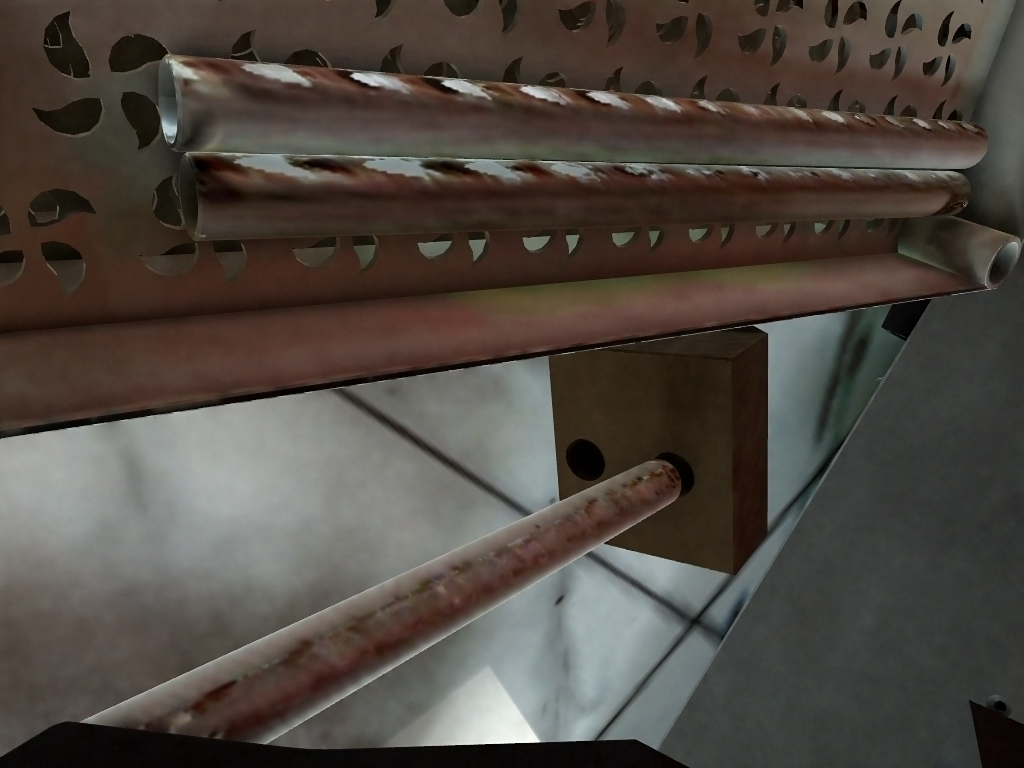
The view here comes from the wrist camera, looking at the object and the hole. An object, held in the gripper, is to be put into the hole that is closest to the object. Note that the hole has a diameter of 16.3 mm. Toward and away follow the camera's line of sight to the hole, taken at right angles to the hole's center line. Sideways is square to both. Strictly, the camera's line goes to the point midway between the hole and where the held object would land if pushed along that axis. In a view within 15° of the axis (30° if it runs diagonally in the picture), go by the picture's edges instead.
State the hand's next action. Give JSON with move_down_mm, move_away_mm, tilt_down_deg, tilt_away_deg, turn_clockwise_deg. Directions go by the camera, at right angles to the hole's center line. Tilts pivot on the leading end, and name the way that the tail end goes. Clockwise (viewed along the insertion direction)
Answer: {"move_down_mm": 0.8, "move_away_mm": 3.6, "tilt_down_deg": 6, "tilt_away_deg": 8, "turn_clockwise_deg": 0}

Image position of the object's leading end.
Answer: x=659, y=481

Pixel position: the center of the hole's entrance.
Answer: x=671, y=475

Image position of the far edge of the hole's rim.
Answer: x=656, y=488

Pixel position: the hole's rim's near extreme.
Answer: x=686, y=461

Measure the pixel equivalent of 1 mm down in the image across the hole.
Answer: 3.0

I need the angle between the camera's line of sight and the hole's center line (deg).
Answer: 33.9

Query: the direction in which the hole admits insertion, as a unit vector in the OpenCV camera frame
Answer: [0.58, -0.28, 0.77]

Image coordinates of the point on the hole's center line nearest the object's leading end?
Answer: x=654, y=489

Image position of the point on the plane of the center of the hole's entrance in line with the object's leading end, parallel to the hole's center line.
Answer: x=676, y=467
